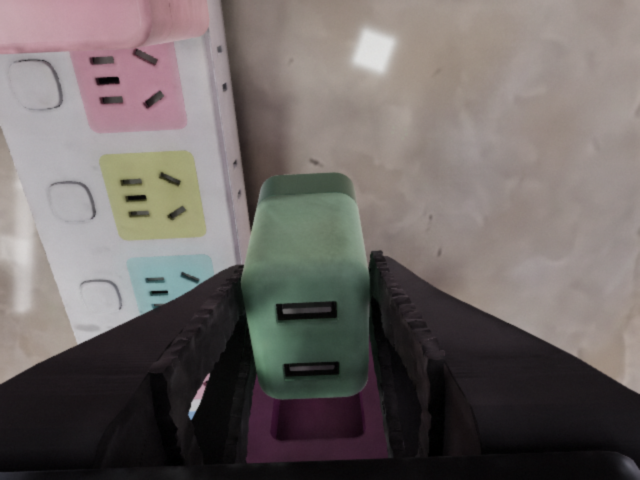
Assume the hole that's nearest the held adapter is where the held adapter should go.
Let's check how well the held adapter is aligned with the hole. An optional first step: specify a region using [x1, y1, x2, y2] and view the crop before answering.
[150, 90, 540, 480]
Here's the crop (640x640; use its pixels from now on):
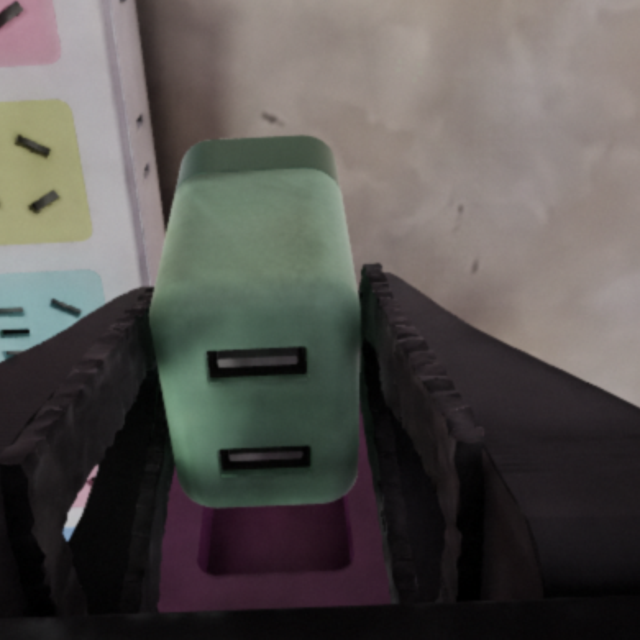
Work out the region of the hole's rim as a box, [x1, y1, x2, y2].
[195, 403, 355, 576]
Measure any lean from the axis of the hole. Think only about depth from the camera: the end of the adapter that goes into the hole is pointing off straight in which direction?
Away from the camera
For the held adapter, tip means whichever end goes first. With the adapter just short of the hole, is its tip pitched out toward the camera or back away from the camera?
Back away from the camera
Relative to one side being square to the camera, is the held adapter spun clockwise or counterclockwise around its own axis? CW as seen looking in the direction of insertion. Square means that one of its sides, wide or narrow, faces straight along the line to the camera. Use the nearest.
Clockwise
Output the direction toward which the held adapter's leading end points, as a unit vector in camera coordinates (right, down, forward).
[0.05, 0.84, 0.54]
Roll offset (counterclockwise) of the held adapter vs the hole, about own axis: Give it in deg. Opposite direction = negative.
0
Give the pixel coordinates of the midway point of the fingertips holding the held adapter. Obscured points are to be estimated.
(263, 311)
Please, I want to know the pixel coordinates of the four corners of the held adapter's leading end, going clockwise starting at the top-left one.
(212, 327), (326, 322), (346, 509), (194, 515)
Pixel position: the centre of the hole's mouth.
(275, 478)
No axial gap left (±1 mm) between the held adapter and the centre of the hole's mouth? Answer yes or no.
No
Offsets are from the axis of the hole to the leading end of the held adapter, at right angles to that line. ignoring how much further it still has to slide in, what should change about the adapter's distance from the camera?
make it farther
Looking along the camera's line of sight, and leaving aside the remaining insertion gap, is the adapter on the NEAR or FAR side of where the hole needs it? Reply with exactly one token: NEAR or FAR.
NEAR
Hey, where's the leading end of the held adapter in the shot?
(269, 405)
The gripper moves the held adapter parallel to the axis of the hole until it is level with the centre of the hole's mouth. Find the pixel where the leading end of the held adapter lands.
(278, 516)
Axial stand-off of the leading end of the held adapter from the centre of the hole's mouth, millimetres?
26.3 mm
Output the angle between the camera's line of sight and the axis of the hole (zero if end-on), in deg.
47°
